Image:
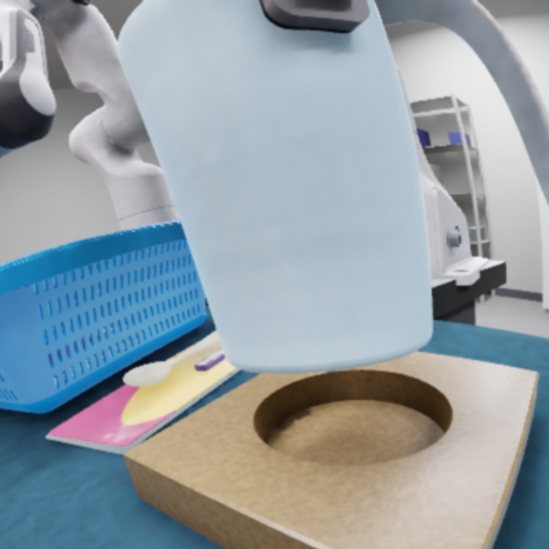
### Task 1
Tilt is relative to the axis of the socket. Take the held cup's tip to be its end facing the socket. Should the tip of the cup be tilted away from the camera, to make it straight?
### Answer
Yes

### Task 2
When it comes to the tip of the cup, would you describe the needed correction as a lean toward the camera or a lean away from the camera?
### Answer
Away

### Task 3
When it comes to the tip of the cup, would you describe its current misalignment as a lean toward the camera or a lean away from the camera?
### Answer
Toward

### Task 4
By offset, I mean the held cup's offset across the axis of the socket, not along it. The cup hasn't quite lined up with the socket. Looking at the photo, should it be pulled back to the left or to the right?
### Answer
It should be pulled back to the right.

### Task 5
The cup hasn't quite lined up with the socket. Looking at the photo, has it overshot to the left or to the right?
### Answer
It has overshot to the left.

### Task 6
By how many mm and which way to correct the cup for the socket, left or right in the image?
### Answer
6 mm right

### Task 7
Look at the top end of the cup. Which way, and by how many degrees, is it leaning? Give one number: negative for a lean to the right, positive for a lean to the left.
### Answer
+2°

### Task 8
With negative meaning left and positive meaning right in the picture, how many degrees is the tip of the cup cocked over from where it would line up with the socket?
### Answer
2°

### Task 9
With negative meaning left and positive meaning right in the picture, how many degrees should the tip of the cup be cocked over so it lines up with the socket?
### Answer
-2°

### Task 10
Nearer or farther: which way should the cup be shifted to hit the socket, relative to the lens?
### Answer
Farther

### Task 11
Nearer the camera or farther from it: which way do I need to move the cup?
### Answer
Farther from it.
